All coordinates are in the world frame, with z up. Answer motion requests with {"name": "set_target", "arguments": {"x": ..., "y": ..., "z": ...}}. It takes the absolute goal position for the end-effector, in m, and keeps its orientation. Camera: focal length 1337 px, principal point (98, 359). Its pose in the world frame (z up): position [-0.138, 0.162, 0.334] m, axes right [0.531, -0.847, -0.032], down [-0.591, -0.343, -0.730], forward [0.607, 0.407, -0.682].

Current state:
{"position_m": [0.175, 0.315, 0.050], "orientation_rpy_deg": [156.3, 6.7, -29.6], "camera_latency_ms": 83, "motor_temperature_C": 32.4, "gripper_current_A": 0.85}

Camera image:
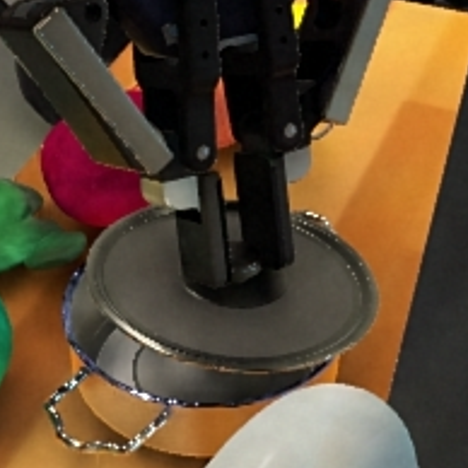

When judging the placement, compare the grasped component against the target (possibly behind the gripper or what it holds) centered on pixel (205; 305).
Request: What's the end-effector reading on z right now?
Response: 0.050
